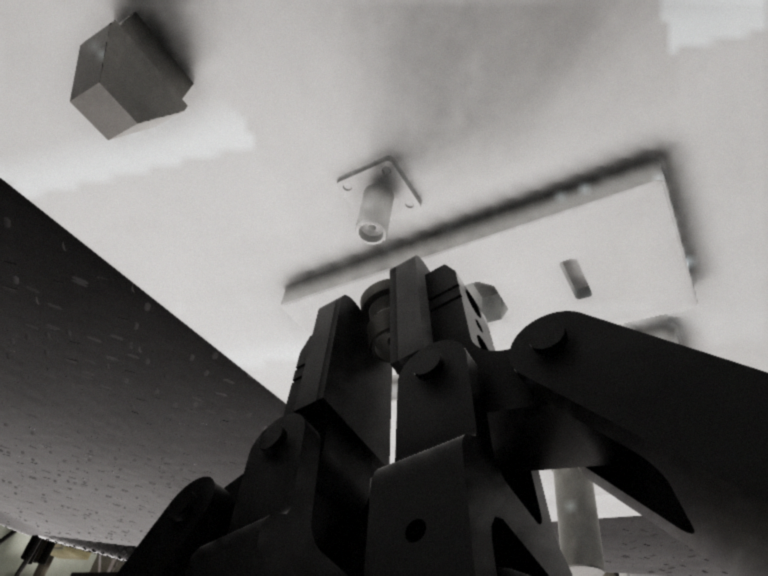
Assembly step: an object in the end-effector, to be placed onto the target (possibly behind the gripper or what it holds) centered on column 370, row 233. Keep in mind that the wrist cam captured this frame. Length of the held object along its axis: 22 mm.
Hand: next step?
Tilt the object's tail end 14.7° left and 4.6° away from the camera, pivoting on its leading end. Shift the object 8 mm left and 8 mm towards the camera. Then guide it straight on.
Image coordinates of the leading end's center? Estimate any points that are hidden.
[389, 298]
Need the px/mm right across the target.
4.0
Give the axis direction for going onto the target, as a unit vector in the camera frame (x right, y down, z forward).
[0.12, -0.74, 0.66]
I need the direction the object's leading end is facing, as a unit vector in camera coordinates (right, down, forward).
[-0.14, -0.71, 0.69]
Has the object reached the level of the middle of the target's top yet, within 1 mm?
No
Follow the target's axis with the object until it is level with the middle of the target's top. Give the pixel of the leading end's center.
[395, 261]
